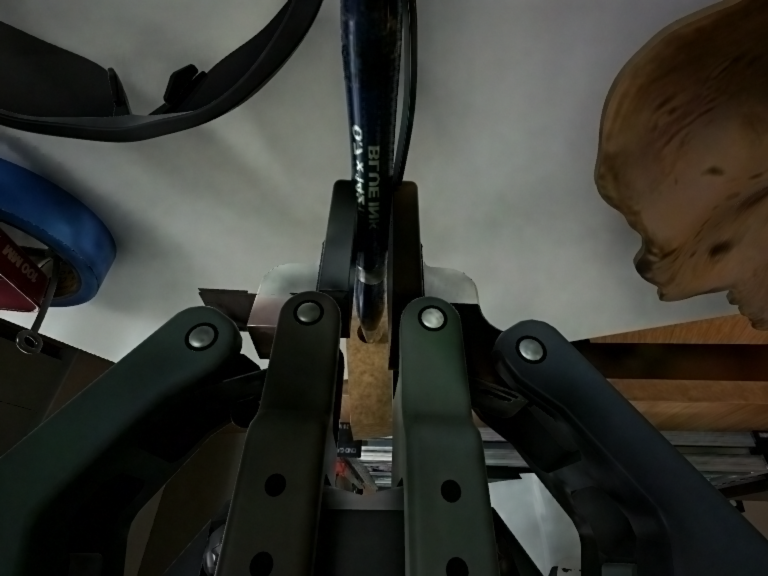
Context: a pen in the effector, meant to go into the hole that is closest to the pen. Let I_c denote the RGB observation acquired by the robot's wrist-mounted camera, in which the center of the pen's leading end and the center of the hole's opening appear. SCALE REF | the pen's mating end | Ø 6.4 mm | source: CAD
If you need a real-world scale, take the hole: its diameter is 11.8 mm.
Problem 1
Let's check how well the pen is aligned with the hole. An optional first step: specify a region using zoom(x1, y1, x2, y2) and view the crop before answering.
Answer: zoom(320, 300, 430, 410)
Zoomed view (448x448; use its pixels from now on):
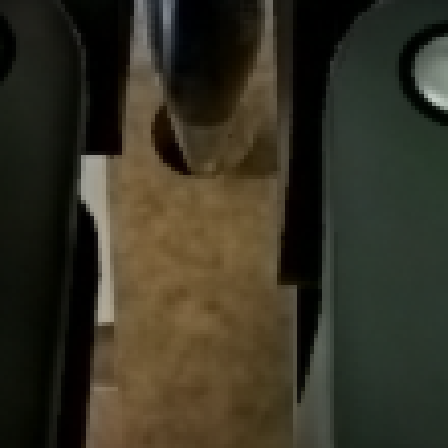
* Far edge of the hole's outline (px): (201, 86)
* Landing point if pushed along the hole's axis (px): (203, 187)
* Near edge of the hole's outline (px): (204, 177)
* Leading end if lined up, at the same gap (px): (202, 109)
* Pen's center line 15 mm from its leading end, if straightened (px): (200, 100)
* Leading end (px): (202, 167)

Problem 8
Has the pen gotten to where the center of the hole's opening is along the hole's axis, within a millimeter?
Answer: No

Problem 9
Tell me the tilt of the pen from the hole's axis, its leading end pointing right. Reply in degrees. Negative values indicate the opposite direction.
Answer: -1

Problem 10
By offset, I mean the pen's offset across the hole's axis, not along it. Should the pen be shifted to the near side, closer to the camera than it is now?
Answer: No

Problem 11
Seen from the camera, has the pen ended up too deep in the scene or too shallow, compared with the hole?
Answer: Too shallow
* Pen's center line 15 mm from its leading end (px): (203, 100)
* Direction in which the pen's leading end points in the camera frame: [-0.03, 0.56, 0.82]
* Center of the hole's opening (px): (202, 131)
